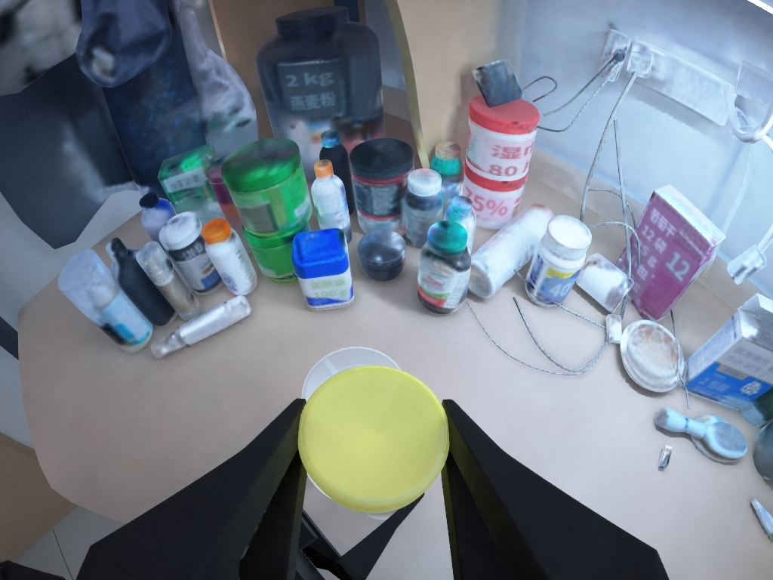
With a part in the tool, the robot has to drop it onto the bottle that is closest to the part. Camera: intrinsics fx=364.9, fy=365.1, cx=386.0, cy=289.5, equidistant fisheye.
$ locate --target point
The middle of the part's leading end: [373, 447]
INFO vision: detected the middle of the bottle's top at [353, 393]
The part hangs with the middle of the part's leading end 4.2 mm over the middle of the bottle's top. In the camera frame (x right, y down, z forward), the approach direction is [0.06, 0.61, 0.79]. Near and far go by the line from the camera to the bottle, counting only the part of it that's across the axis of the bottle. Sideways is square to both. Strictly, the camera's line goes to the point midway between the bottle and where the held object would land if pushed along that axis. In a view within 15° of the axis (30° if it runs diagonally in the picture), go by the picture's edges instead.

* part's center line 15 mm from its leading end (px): [373, 433]
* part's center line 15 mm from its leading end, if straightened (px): [368, 435]
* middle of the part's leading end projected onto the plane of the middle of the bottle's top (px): [374, 450]
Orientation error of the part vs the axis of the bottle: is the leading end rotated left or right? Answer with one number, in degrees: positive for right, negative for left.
-5
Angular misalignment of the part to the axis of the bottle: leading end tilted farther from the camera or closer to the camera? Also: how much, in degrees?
0°
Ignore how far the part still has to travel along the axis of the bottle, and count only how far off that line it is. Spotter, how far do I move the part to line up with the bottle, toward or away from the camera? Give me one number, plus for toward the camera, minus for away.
-21.6 mm
